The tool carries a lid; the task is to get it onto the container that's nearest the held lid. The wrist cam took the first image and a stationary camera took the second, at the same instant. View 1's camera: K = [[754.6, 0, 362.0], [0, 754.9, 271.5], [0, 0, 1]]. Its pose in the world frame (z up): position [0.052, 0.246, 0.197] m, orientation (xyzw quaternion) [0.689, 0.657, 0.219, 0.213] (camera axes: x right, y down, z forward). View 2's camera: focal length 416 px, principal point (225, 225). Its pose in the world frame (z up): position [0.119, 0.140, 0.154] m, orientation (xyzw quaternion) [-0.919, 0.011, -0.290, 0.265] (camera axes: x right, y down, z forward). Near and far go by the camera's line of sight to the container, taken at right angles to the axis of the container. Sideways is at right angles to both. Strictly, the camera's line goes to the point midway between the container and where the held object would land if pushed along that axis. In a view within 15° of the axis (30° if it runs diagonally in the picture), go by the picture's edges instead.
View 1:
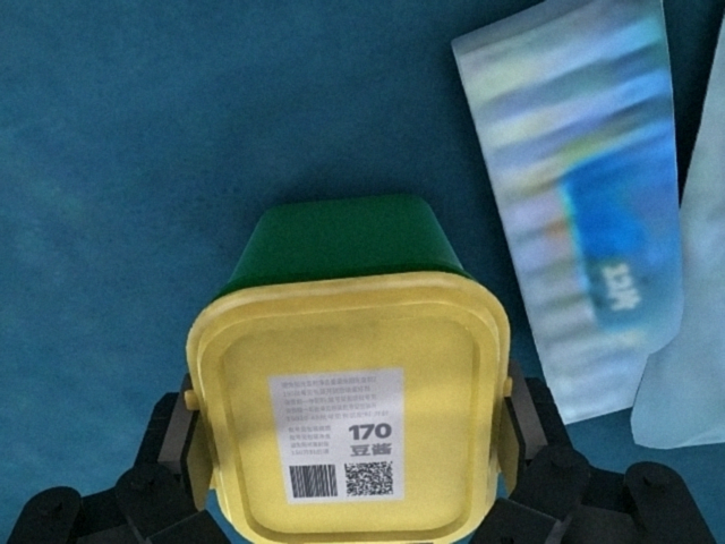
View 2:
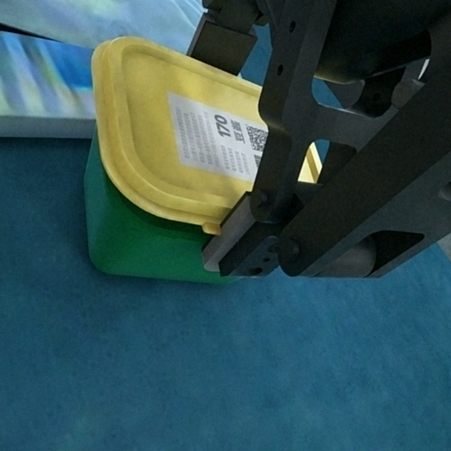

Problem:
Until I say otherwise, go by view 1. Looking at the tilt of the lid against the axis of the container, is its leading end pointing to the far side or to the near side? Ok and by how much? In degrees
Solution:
near side, 0.9 deg

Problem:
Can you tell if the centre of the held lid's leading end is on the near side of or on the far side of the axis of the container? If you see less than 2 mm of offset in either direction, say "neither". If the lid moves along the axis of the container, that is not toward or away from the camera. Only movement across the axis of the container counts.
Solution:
near side

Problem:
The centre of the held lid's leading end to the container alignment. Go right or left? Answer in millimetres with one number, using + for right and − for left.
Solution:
-0.3
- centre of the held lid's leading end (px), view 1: (351, 425)
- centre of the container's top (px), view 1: (349, 408)
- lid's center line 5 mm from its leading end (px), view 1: (351, 440)
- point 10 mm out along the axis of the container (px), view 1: (350, 436)
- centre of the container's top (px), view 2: (219, 165)
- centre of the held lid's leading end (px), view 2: (223, 144)
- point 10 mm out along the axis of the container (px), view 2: (232, 149)
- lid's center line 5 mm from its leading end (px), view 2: (230, 135)
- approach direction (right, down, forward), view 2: [-0.53, 0.49, 0.69]
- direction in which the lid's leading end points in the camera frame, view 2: [-0.54, 0.50, 0.68]
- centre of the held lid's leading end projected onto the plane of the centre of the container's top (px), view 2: (209, 161)
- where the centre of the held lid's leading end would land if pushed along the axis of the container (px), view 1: (351, 396)
